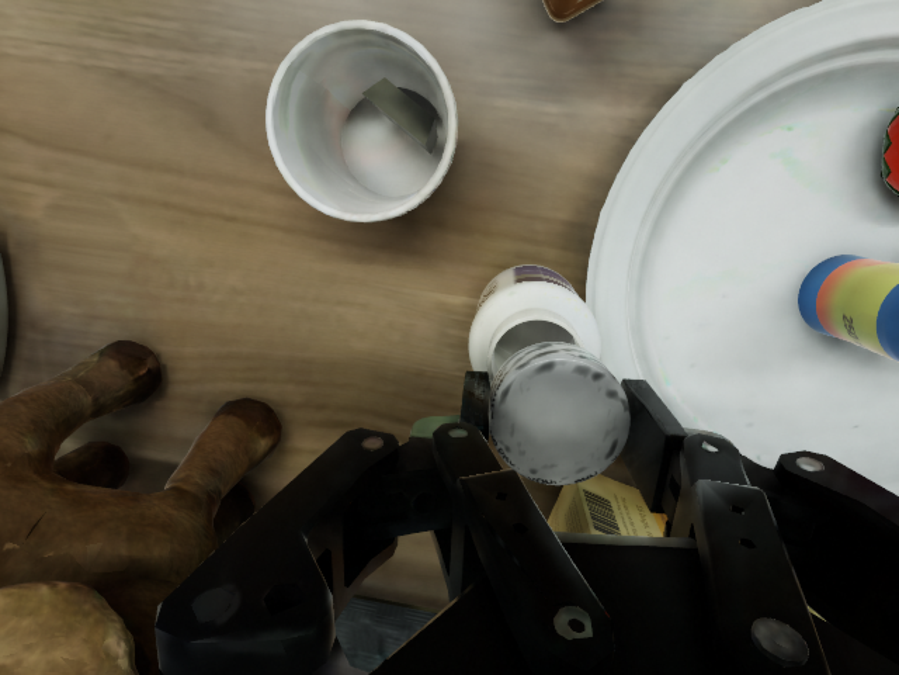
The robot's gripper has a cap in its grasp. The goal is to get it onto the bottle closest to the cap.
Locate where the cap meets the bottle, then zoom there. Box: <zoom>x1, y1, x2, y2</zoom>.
<zoom>410, 300, 670, 560</zoom>
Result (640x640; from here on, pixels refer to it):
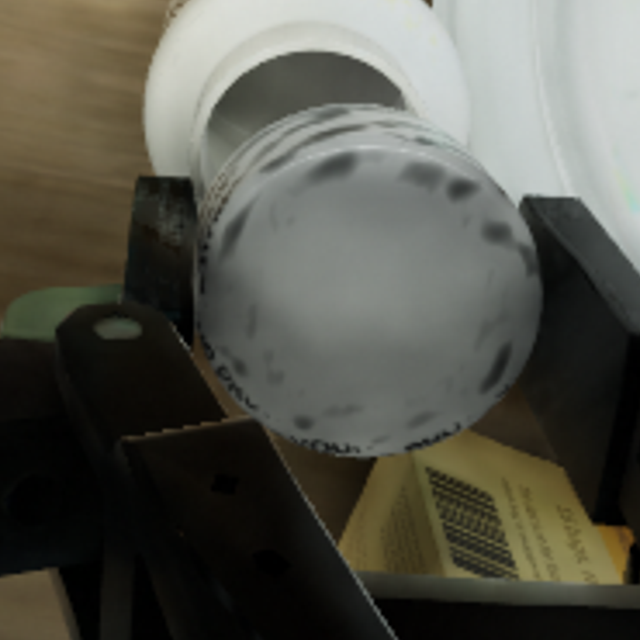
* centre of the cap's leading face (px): [348, 250]
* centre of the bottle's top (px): [312, 160]
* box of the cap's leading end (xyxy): [192, 101, 505, 393]
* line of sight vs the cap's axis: 21 degrees
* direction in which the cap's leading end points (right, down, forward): [0.05, -0.23, 0.97]
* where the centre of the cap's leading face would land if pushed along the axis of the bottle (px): [345, 236]

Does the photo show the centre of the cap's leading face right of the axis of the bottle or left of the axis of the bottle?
right

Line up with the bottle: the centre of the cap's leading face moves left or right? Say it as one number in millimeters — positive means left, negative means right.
2.1

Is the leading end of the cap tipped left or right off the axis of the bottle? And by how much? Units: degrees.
left, 3 degrees

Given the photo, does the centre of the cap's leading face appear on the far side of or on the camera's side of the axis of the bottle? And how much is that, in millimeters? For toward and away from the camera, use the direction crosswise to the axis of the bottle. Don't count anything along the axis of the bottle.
far side, 10.7 mm

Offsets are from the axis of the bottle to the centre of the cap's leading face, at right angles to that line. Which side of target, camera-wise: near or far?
Far.
